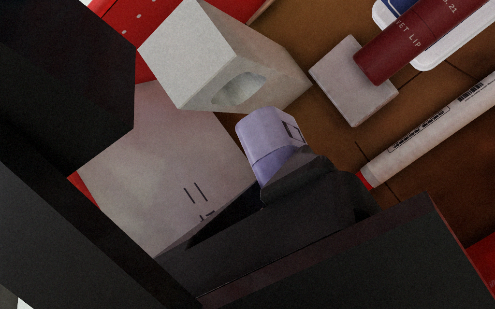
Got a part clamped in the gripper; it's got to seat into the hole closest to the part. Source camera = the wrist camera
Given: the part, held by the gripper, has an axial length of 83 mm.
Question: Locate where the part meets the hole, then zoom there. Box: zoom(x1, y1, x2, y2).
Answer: zoom(190, 60, 320, 190)
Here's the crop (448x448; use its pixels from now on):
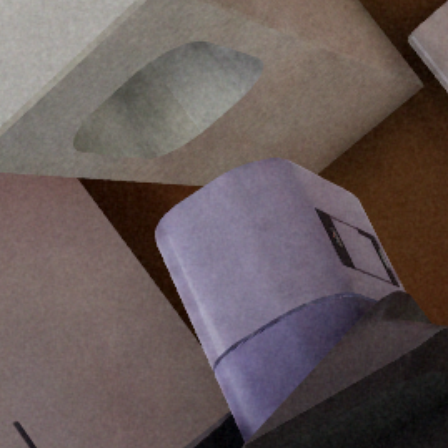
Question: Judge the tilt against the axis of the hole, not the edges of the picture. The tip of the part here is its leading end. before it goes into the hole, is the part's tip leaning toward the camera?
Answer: no
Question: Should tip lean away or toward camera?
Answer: toward
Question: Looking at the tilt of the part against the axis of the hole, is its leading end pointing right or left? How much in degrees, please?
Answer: right, 9.8 degrees
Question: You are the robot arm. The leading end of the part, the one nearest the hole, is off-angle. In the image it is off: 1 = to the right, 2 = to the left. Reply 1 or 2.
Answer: 1
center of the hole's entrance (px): [173, 103]
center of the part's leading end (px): [259, 215]
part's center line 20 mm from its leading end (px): [320, 343]
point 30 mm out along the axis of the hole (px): [300, 277]
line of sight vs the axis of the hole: 71.9 degrees
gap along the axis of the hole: 19.7 mm
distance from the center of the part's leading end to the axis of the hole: 0.4 mm
